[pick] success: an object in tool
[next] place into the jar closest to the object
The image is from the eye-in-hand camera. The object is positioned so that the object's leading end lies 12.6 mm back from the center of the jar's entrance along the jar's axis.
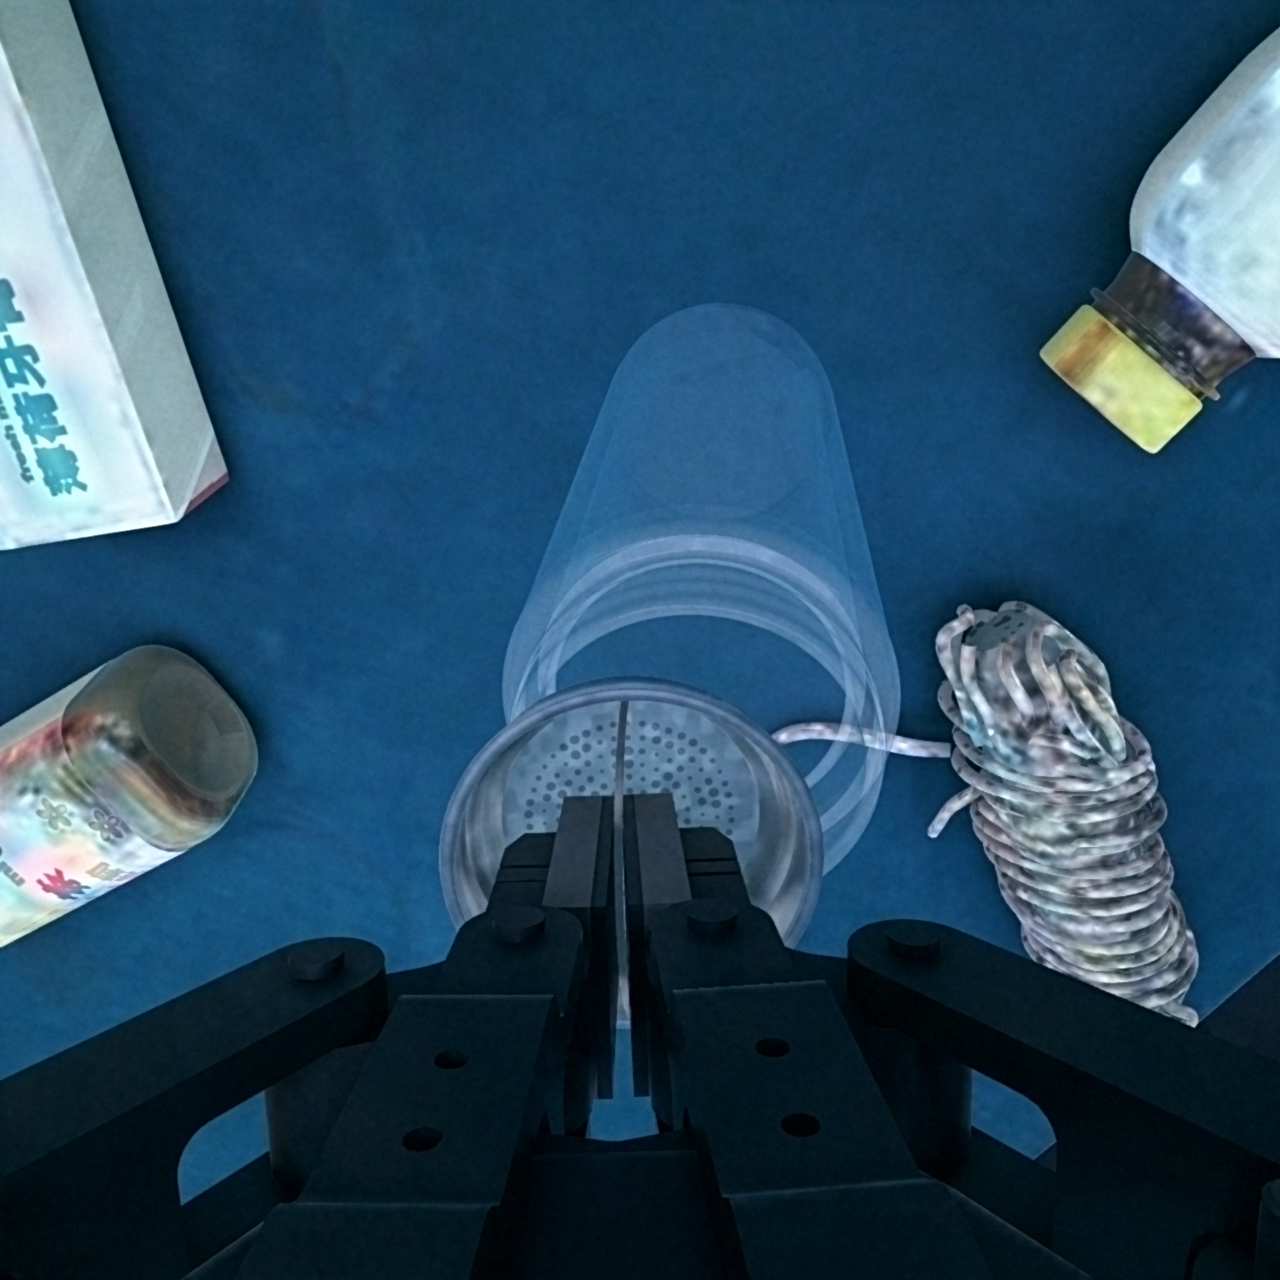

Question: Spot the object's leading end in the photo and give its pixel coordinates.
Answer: (630, 816)
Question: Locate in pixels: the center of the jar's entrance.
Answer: (693, 770)
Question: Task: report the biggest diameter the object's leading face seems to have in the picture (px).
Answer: 294 px
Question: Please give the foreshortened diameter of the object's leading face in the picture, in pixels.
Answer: 265 px
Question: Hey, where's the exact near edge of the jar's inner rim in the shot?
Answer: (712, 616)
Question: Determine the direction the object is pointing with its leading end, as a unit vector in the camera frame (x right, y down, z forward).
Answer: [-0.02, -0.31, 0.95]
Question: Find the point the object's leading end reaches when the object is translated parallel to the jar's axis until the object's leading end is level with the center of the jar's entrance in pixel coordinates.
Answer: (637, 768)
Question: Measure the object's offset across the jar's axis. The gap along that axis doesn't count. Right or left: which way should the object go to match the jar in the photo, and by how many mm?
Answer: Right, 9 mm
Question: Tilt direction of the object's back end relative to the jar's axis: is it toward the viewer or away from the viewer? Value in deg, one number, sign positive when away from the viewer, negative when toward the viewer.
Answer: -10.0
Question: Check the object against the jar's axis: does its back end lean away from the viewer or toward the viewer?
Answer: Toward
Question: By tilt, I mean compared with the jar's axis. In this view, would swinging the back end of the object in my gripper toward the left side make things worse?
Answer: No
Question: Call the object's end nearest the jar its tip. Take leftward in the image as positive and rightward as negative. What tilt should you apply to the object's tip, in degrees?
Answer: -5.0°
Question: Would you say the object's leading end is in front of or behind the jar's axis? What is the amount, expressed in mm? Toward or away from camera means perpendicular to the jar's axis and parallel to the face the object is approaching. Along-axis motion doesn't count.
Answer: Behind, 1 mm
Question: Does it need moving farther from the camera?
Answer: No.
